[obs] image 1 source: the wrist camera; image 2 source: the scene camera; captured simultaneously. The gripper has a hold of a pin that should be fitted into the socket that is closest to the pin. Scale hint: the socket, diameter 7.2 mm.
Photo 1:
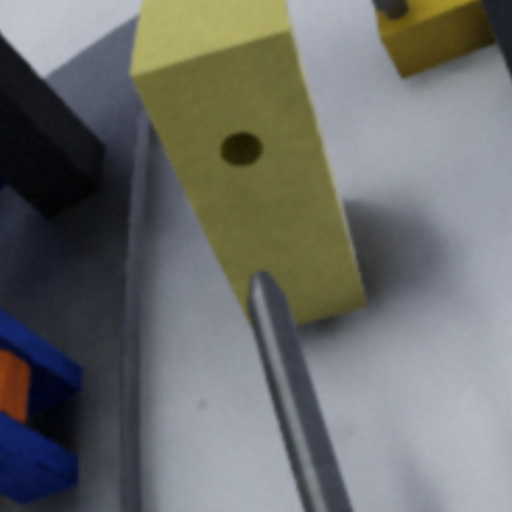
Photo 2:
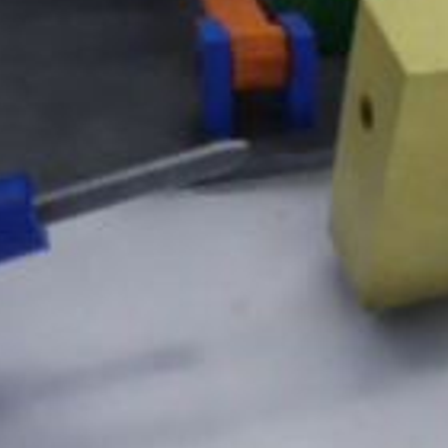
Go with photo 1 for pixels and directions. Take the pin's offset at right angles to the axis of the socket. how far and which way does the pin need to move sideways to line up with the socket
0.8 mm left

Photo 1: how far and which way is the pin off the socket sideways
0.8 mm right

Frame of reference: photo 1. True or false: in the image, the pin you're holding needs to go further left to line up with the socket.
True

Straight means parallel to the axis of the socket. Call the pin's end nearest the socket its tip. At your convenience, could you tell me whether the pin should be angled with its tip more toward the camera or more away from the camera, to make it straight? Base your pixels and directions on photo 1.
Away

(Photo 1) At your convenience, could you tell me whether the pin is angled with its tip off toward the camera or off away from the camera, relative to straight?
Toward

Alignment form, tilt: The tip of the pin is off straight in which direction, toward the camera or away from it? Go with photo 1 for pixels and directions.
The tip is off straight by 7° toward the camera.

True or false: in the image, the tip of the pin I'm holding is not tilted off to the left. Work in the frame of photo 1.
False

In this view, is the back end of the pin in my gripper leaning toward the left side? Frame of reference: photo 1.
No

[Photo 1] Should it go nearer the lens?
Yes
